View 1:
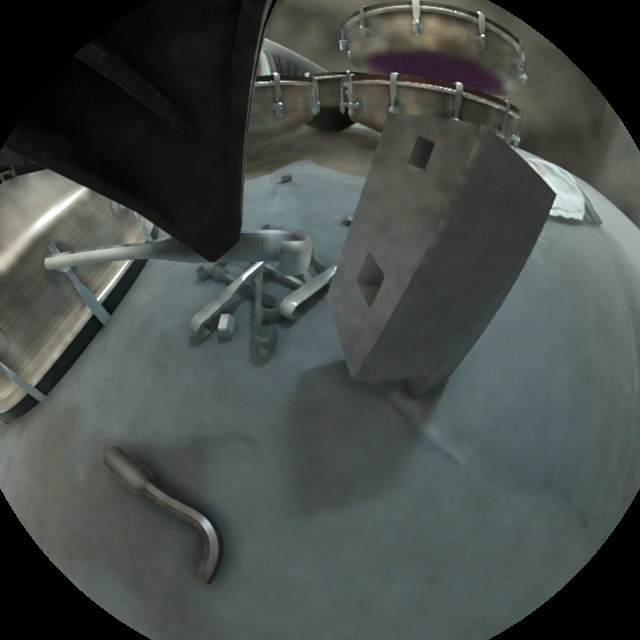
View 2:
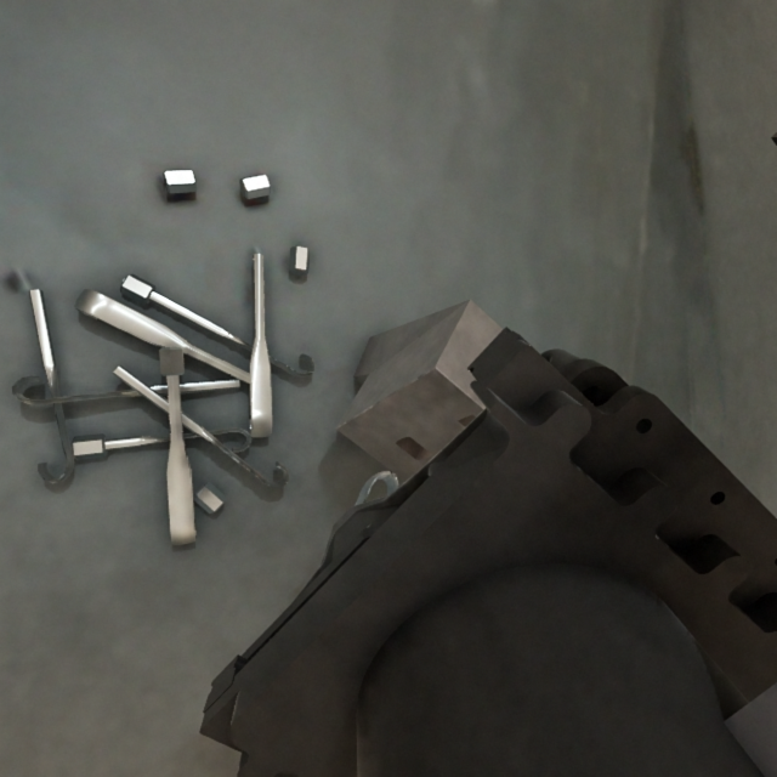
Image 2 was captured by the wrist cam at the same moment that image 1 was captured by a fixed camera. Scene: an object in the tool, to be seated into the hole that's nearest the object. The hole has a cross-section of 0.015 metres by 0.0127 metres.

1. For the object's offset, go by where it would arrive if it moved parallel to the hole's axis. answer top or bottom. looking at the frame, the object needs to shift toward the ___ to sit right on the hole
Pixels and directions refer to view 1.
bottom

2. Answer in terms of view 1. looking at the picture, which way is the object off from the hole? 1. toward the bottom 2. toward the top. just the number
2

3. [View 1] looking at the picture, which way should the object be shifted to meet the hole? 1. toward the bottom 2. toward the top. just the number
1

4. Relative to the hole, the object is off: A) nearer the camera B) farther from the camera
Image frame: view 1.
B

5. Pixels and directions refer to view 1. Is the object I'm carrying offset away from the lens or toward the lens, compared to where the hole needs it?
It's offset away from the lens.

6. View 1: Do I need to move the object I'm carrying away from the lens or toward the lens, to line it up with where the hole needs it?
I need to move it toward the lens.

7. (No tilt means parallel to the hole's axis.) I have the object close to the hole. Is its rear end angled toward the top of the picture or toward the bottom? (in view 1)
Bottom

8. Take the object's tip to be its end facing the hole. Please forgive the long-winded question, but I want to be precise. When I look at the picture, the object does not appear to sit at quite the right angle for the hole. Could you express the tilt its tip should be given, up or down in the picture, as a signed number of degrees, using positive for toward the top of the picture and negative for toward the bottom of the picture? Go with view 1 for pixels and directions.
-4°

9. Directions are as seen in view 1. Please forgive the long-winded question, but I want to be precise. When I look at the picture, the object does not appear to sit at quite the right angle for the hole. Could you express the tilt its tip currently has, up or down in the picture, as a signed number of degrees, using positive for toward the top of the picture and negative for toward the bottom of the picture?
+4°
